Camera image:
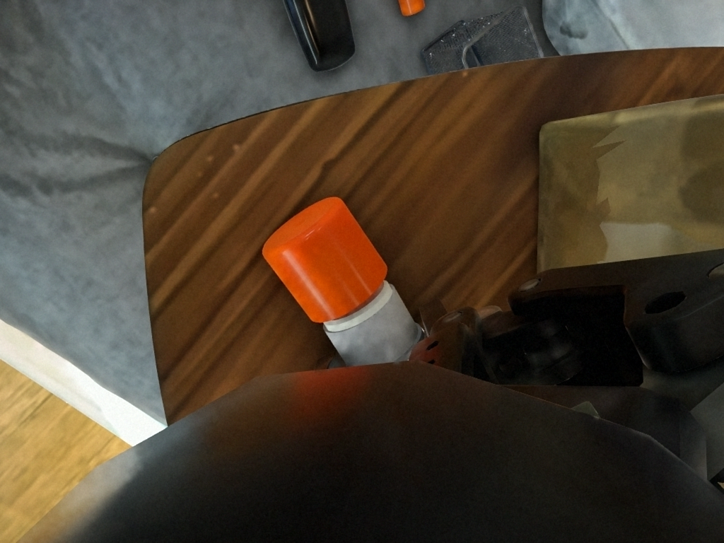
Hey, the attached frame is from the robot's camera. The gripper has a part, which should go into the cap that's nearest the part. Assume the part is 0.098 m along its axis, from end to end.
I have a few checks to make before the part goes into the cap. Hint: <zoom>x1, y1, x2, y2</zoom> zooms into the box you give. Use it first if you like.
<zoom>280, 250, 430, 400</zoom>
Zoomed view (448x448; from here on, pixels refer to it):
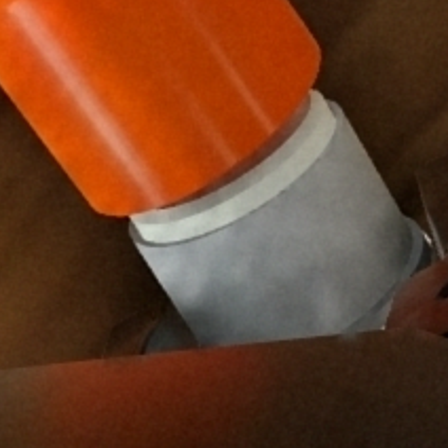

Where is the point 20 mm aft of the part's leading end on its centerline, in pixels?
[315, 301]

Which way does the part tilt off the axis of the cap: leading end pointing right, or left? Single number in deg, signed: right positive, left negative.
4

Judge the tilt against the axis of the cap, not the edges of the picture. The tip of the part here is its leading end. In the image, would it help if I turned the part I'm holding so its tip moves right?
No

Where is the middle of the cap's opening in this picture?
[205, 123]

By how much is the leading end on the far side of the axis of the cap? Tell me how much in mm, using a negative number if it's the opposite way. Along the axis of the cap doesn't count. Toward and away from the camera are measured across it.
0

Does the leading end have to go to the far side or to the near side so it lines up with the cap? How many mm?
0 mm

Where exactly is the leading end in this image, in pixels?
[219, 144]

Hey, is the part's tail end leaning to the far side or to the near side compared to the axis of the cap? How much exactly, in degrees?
near side, 2 degrees

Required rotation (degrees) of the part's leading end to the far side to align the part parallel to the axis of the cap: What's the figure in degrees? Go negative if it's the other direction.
-2

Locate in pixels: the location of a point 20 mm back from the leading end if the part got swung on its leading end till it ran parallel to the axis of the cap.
[325, 291]

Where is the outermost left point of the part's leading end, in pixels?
[121, 205]

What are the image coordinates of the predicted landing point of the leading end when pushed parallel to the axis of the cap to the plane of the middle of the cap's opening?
[204, 124]
